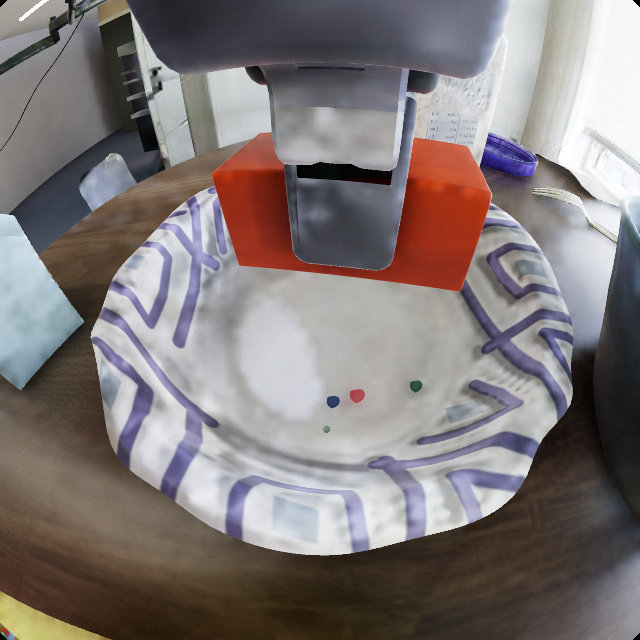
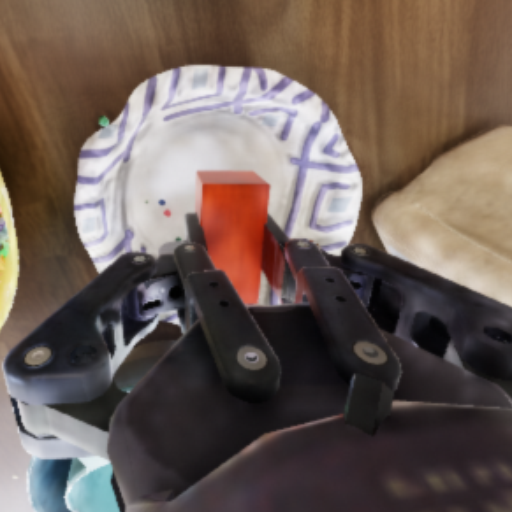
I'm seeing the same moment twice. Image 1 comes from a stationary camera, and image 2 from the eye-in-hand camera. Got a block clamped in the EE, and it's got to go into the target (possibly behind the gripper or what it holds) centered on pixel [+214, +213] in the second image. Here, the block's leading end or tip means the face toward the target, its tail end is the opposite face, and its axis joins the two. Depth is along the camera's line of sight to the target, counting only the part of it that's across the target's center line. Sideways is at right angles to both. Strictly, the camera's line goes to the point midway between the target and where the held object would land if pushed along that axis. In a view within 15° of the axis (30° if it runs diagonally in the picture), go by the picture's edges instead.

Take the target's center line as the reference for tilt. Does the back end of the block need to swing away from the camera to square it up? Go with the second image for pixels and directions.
Yes
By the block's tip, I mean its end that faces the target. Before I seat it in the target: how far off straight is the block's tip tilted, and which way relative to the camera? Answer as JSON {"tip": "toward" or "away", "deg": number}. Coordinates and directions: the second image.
{"tip": "away", "deg": 3}
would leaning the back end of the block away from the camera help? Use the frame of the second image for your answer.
yes
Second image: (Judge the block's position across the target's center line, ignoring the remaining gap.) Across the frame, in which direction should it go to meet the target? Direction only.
left
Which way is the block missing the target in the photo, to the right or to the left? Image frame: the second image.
It's missing it to the right.
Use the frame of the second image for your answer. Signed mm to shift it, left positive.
1 mm
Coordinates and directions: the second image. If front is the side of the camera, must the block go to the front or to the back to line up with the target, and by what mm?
To the front, 6 mm.
